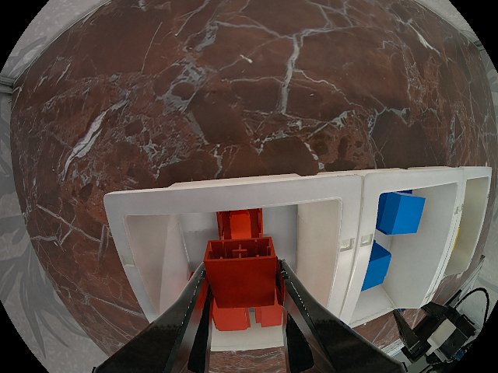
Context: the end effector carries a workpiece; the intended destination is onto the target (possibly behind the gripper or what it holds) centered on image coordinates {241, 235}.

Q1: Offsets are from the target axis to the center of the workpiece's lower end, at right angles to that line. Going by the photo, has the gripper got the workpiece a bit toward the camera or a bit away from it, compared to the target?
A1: A bit away from the camera, 3 mm.
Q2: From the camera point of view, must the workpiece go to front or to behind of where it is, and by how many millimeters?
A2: To front, 3 mm
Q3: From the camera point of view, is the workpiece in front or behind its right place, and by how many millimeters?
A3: Behind, 3 mm
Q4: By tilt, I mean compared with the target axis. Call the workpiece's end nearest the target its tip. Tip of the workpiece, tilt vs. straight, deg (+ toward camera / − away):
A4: 10°
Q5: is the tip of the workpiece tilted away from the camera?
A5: no
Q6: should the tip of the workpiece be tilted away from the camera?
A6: yes
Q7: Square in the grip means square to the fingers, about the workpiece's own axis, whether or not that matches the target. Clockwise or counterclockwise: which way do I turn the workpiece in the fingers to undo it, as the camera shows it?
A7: clockwise
